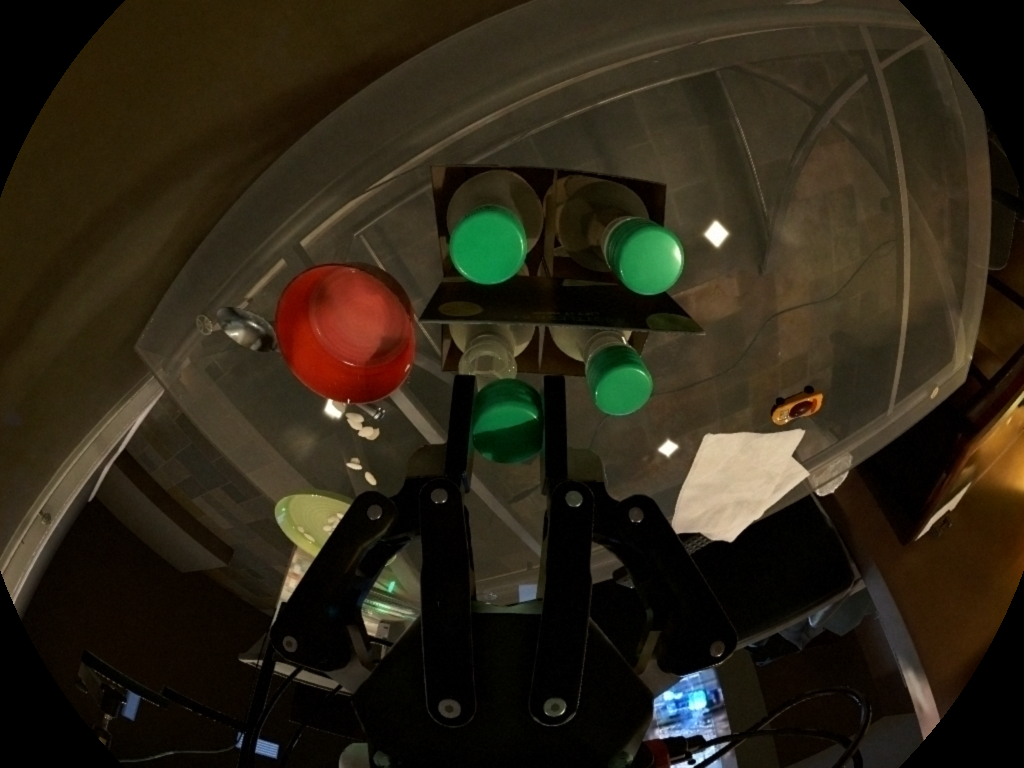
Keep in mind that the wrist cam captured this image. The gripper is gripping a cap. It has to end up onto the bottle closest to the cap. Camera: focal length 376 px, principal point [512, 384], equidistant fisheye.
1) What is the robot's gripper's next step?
Swing the cap's back end 5° away from the viewer, pivoting on its leading end. Move the cap 0.0088 m to the left and 0.0022 m away from the viewer. Then push it straight on.
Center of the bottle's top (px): [485, 391]
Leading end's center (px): [508, 408]
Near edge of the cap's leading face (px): [510, 376]
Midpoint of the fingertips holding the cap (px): [508, 391]
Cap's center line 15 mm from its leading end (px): [508, 432]
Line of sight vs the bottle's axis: 34°
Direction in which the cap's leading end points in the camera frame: [-0.01, -0.47, 0.88]
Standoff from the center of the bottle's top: 0.0136 m
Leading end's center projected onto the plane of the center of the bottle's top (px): [508, 387]
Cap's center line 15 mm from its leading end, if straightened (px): [508, 435]
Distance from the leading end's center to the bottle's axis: 0.0091 m
